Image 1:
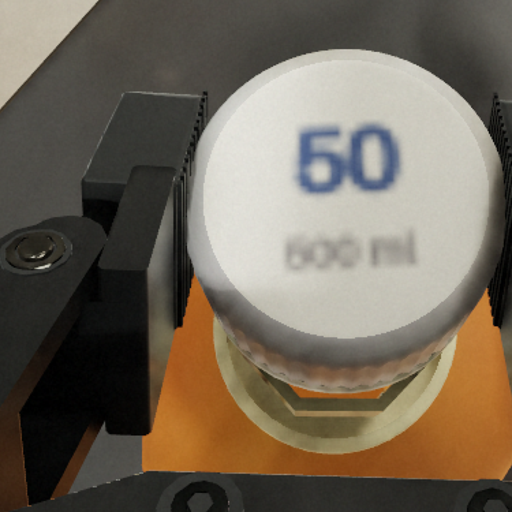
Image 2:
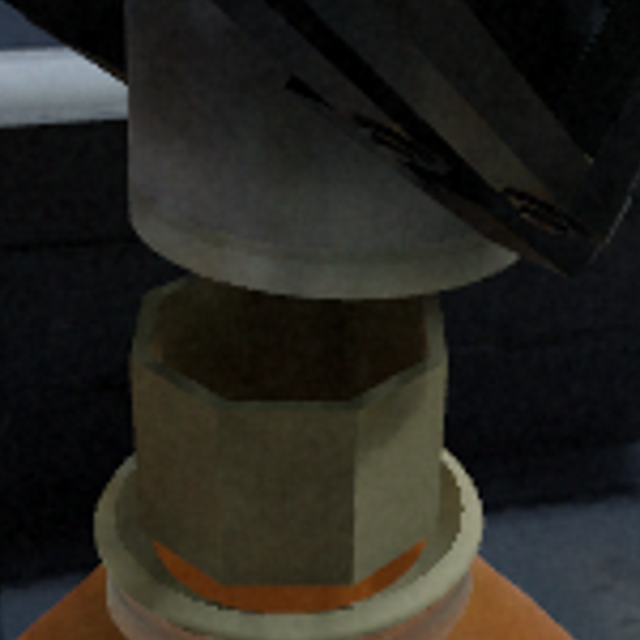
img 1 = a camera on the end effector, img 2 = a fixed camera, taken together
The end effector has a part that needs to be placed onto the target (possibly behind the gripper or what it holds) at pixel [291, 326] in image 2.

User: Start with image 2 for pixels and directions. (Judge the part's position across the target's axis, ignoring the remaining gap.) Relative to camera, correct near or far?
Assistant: Near
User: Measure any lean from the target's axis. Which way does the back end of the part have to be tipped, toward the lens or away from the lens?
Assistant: Toward the lens
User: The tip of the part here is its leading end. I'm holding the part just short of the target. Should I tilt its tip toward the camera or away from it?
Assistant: Away from the camera.
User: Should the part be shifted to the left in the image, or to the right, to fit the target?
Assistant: It should be shifted to the left.
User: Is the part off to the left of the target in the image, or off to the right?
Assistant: It's off to the right.
